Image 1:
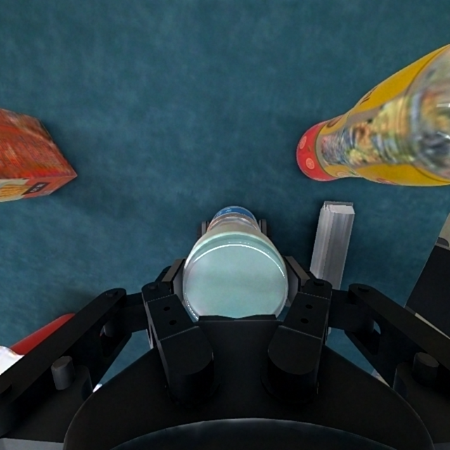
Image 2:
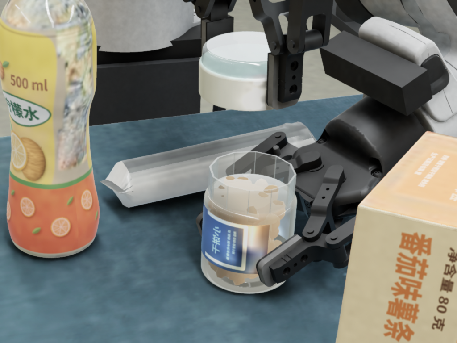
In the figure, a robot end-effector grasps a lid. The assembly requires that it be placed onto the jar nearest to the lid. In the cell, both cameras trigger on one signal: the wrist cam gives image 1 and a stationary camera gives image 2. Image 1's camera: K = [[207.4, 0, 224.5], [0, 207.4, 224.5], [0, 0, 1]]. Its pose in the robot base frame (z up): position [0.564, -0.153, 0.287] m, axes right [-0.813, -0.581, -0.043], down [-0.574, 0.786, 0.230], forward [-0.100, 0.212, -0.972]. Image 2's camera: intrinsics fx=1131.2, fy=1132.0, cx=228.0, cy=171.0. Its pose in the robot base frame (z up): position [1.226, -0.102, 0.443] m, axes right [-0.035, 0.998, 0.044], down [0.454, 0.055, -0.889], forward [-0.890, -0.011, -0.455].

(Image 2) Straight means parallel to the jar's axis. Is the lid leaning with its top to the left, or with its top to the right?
Top to the left
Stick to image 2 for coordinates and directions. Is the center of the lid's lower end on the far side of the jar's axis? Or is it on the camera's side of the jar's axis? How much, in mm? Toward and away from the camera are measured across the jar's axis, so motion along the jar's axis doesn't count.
camera's side, 3 mm
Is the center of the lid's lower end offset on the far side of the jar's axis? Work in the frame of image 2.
no
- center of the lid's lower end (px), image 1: (233, 268)
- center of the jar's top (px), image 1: (233, 248)
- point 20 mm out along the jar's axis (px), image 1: (233, 256)
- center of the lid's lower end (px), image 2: (249, 91)
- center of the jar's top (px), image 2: (252, 170)
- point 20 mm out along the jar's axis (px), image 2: (253, 144)
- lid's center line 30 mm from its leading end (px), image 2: (250, 49)
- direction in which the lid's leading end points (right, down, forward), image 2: [-0.02, 0.90, 0.44]
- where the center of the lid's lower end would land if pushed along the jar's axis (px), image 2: (244, 171)
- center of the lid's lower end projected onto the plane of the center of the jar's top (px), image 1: (234, 243)
